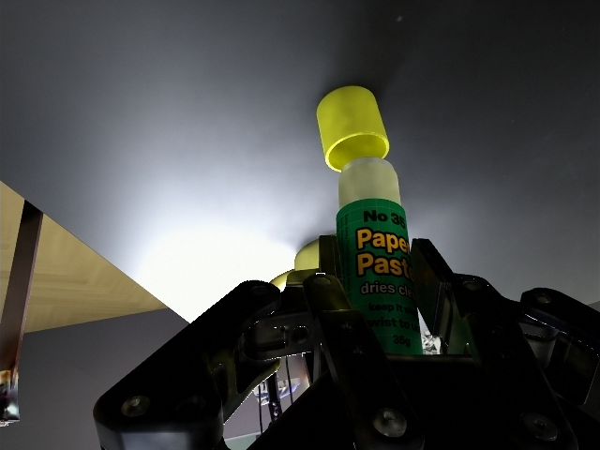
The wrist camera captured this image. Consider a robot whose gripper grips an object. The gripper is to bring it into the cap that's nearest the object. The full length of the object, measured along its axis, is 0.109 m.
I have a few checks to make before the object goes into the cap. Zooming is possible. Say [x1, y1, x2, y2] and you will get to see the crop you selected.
[190, 90, 530, 430]
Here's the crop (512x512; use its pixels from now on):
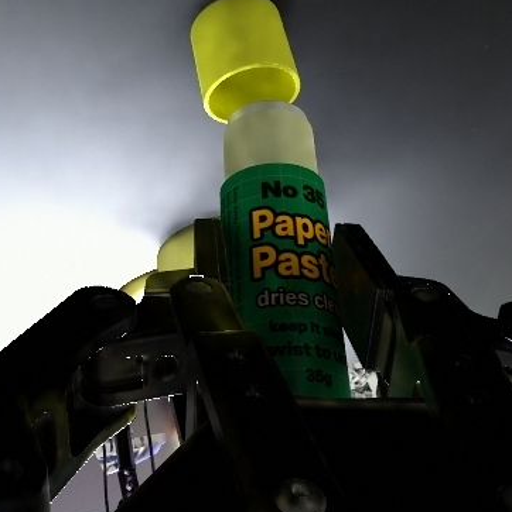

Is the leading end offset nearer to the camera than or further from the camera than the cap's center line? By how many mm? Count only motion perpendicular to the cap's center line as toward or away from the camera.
further, 3.2 mm

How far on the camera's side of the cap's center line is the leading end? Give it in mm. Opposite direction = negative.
-3.2

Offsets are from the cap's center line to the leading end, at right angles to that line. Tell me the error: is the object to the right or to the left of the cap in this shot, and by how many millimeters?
To the right, 2.1 millimeters

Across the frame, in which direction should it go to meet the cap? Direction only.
left

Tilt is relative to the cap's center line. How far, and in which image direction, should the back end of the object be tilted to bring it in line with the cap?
8.0° to the right

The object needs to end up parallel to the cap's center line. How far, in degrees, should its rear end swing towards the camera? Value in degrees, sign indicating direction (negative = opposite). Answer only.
-6.2

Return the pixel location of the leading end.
(266, 124)

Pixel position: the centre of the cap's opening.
(252, 96)

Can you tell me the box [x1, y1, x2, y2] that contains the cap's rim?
[208, 67, 296, 122]

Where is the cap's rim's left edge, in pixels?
(209, 108)

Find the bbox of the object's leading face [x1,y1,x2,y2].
[226, 98, 307, 148]

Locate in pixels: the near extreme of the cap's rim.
(245, 69)

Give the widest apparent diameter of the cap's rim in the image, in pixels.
90 px

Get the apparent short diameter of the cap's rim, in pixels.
51 px

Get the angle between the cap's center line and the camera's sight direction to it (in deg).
55.0°

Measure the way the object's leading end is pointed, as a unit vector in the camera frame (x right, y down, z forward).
[0.03, -0.86, 0.52]

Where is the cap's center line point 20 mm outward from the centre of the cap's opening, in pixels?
(265, 149)

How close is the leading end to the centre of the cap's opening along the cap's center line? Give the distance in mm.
9.6 mm

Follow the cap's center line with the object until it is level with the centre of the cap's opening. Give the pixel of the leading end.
(260, 100)

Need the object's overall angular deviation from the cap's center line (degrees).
10.1°
